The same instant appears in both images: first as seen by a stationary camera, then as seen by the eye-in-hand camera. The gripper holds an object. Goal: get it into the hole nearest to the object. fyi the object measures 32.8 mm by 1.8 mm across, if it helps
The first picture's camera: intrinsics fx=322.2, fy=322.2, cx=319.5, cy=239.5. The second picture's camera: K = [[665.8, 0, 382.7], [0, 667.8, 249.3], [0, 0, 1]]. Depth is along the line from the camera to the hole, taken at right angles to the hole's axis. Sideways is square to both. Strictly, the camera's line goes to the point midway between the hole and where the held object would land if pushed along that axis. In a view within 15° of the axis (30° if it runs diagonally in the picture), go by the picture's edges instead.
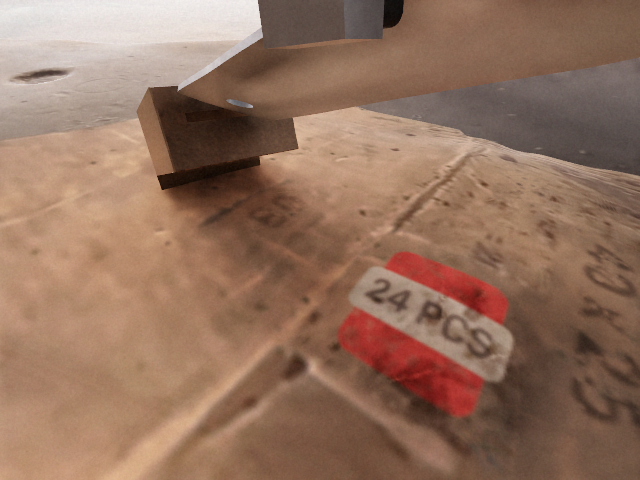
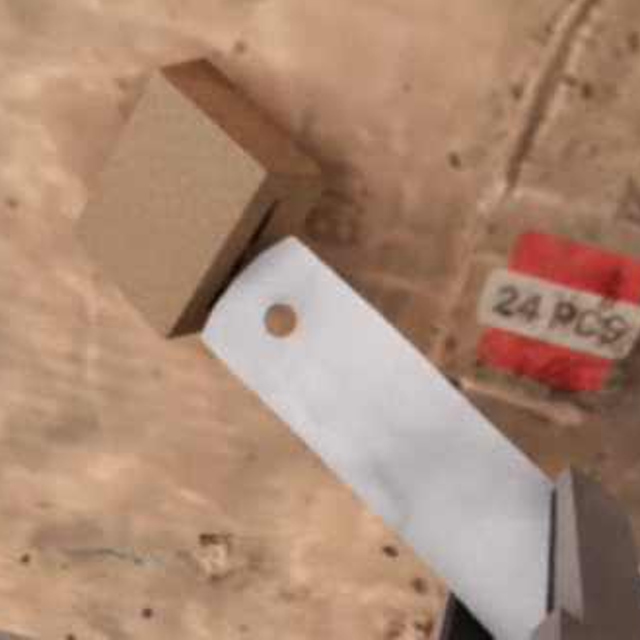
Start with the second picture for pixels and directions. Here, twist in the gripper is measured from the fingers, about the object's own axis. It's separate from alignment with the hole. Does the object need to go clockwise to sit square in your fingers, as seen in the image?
No
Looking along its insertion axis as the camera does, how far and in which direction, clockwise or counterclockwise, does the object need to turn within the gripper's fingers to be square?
It needs to turn 22° counterclockwise in the fingers.
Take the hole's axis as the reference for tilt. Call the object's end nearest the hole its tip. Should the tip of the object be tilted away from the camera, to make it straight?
Yes
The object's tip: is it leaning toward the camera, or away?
toward
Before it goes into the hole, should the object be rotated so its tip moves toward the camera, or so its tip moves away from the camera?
It should be rotated so its tip moves away from the camera.
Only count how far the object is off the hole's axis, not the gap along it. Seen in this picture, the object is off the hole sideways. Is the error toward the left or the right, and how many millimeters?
Toward the left, 4 mm
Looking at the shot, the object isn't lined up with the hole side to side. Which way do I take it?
Right
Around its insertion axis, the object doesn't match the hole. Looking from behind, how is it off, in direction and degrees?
Clockwise by 21°
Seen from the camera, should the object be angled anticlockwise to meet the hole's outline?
Yes
